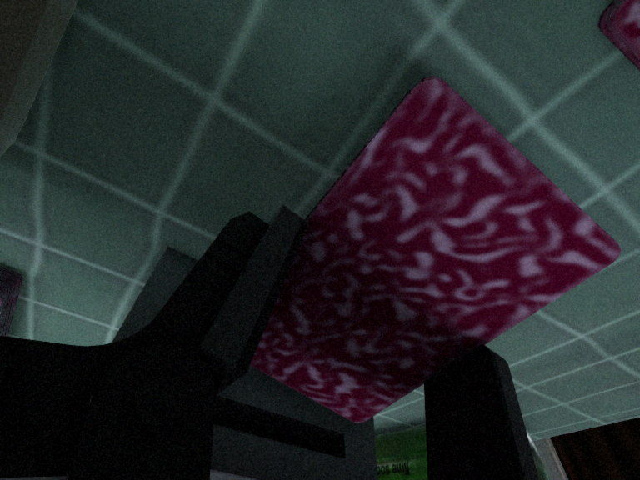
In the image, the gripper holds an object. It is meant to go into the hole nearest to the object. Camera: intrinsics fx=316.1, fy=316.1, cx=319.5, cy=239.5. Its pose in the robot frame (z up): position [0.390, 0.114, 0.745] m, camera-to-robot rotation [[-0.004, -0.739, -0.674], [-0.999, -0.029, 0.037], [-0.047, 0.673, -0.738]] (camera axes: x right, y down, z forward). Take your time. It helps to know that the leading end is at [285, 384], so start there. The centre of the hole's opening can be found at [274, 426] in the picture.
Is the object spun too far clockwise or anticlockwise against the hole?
clockwise
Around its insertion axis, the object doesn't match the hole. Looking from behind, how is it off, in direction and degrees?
Clockwise by 11°
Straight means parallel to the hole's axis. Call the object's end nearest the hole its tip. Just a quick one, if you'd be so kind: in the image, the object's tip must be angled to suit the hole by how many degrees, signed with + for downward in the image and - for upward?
-8°
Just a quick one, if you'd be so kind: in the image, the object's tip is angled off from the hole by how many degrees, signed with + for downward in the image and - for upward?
+8°
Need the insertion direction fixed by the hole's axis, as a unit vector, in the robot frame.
[-0.80, 0.61, 0.00]
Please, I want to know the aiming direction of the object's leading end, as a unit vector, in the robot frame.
[-0.80, 0.59, 0.15]
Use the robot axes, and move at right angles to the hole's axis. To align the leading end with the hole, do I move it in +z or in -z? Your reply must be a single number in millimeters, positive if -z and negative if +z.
-6.3
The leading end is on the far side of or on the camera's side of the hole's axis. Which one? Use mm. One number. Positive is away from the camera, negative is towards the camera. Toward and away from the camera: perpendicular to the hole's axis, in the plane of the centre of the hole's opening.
-2.9
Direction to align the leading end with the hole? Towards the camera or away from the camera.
Away
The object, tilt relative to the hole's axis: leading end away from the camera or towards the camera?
Towards
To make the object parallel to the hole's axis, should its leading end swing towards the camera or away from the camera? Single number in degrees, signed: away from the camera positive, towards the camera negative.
4
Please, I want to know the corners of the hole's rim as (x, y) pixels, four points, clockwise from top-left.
[191, 387], [345, 434], [345, 459], [181, 415]
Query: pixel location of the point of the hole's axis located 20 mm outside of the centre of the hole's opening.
[308, 410]
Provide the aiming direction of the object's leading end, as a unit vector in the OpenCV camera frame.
[-0.59, 0.67, 0.45]
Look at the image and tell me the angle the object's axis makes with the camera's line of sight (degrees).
42
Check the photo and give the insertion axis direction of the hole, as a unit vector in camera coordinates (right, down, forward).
[-0.60, 0.57, 0.56]
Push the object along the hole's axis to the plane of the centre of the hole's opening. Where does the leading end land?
[257, 400]
